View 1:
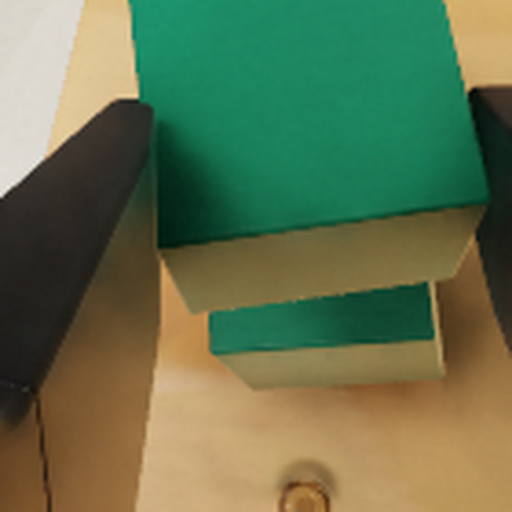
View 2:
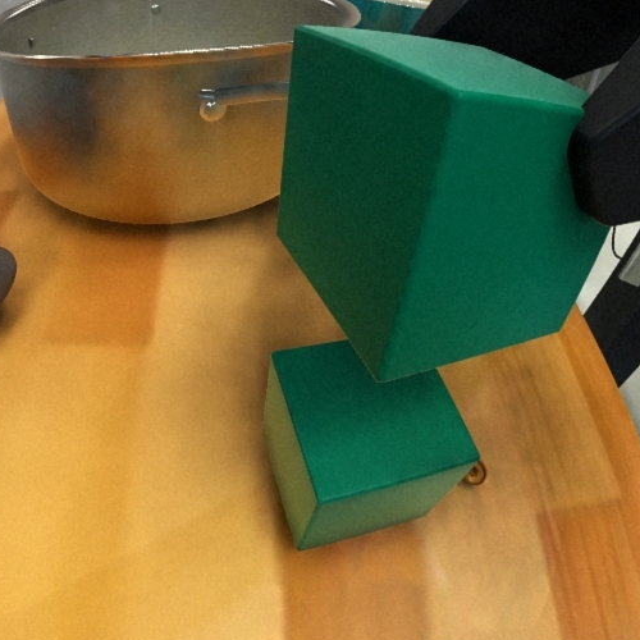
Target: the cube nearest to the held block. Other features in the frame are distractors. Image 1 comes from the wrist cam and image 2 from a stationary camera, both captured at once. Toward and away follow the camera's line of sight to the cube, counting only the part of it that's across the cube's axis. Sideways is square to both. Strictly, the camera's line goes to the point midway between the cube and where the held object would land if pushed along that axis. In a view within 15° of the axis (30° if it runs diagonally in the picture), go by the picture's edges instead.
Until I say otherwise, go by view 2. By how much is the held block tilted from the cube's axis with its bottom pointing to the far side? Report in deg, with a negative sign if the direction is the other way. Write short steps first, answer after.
If it were straight, the held block would be seen about 50° from end-on
It's seen about 57° from end-on
Its back end leans 57 - 50 = 7° to the far side, so its bottom points to the near side
=> -7
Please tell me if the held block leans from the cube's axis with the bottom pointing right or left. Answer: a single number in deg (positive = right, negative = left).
+4
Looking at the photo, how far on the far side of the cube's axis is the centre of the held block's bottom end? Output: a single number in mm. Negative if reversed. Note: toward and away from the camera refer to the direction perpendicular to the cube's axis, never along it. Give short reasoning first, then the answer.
View 2: bottom at (417, 281), cube at (375, 403)
View 1: bottom at (300, 169), cube at (312, 235)
Let g be the gap along the axis, d the offset away from view 2's camera, and s the offset to the right in view 2
s ≈ -1.3 mm
In view 2 it looks 16.8 mm out along the axis: 0.58 g + 0.82 d + 0.01 s = 16.8
In view 1 it looks 7.1 mm out along the axis: 0.31 g - 0.85 d - 0.43 s = 7.1
Solving: g = 26.3 mm, d = 1.9 mm
=> +1.9
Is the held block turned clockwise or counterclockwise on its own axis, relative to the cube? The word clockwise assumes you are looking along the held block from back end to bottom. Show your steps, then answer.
Across its bottom, its midline runs from (317, 298) to (495, 268)
Matched to the cube, that would run from (313, 291) to (500, 274)
So it's rolled about 6° counterclockwise
=> counterclockwise
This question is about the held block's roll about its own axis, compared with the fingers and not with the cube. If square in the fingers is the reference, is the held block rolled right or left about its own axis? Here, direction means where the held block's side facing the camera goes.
right
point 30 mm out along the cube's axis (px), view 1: (274, 158)
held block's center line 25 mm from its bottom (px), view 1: (296, 86)
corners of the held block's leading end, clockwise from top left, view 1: (159, 71), (403, 35), (456, 279), (187, 316)
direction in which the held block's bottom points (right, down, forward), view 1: [0.09, 0.43, 0.90]
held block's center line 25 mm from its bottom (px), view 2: (466, 96)
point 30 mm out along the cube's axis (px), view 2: (431, 273)
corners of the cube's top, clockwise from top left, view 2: (269, 349), (417, 326), (483, 458), (318, 504)
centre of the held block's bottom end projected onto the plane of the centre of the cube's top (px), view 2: (372, 392)
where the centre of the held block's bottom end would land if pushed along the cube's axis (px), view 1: (329, 235)
